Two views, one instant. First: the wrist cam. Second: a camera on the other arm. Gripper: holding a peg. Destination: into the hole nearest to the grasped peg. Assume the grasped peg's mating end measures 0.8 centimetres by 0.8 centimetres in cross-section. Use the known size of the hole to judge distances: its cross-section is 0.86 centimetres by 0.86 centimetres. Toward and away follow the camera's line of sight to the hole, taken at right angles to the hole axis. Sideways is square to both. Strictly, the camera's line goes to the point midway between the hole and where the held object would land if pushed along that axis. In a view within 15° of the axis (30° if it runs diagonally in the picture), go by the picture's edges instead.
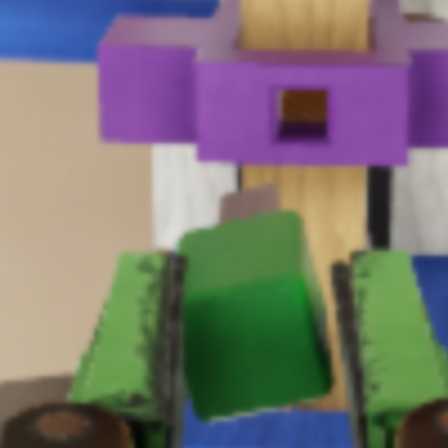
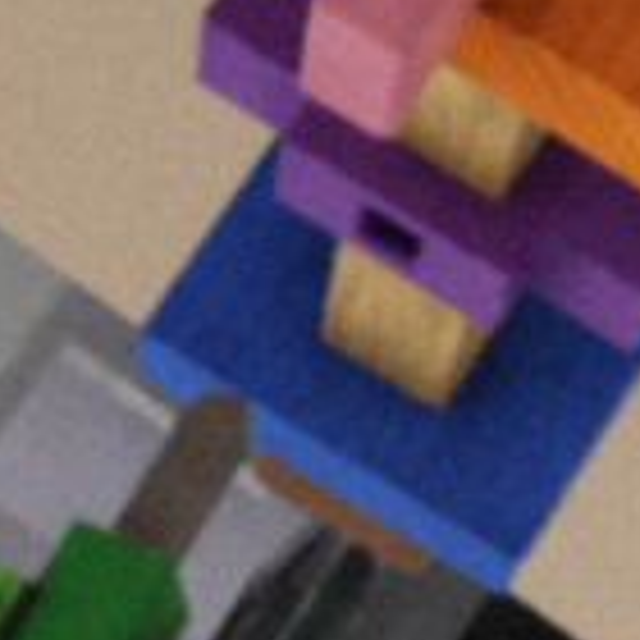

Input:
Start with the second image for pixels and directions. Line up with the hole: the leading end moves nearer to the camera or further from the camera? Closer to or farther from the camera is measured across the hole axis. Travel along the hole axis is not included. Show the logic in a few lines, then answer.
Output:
The second image: leading end at (233,402), hole at (389,237)
The first image: leading end at (255,203), hole at (301,115)
Let g be the gap along the axis, d the offset away from the second image's camera, and s the offset to the right in the second image
s ≈ -4.8 mm
In the second image it looks 30.9 mm out along the axis: 0.9 g + 0.43 d = 30.9
In the first image it looks 13.6 mm out along the axis: 0.31 g + 0.95 d + 0.06 s = 13.6
Solving: g = 32.4 mm, d = 4.0 mm
So: Nearer
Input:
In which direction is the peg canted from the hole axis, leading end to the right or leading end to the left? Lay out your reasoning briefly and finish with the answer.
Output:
Leading end at (233,402)
30 mm back along its center line: (129,574)
If it were straight, that would be at (117,573)
The difference has a component of 10.2 px to the right
At about 7.74 px/mm, that's 10.2 / 7.74 = 1.3 mm
Its rear end leans asin(1.3 / 30) = 2° that way, so its leading end points to the left
So: Left
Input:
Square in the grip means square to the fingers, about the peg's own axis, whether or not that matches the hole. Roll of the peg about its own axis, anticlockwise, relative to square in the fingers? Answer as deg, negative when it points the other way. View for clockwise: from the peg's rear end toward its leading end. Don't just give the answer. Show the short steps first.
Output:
Across its leading end, its midline runs from (214,394) to (253,411)
Square in the fingers, that would run from (214,392) to (253,413)
So it's rolled about 14° anticlockwise
So: 14
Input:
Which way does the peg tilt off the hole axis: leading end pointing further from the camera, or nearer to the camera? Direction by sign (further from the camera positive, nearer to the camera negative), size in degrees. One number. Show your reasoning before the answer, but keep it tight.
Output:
If it were straight, the peg would be seen about 68° from end-on
It's seen about 65° from end-on
Its rear end leans 68 - 65 = 3° nearer to the camera, so its leading end points further from the camera
So: 3
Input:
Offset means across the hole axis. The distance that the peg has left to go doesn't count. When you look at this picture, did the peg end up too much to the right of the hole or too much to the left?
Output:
left
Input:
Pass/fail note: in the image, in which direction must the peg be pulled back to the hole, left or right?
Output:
Right
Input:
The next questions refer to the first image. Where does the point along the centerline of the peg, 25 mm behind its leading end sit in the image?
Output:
(252,265)
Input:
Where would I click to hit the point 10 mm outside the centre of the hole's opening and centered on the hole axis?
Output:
(299,134)
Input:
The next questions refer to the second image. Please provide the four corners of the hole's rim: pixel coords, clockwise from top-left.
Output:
(363,204), (422,240), (415,270), (357,234)
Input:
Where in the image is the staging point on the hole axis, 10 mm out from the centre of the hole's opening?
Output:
(353,291)
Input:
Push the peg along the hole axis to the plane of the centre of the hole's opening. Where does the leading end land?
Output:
(353,226)
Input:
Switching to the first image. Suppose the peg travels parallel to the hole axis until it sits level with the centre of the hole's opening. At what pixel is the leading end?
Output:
(269,131)
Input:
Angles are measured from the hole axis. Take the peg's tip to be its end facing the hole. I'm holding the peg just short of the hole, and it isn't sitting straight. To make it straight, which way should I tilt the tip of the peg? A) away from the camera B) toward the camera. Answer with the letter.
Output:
B
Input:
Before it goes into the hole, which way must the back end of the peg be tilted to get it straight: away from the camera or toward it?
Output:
The back end must be tilted 4° away from the camera.
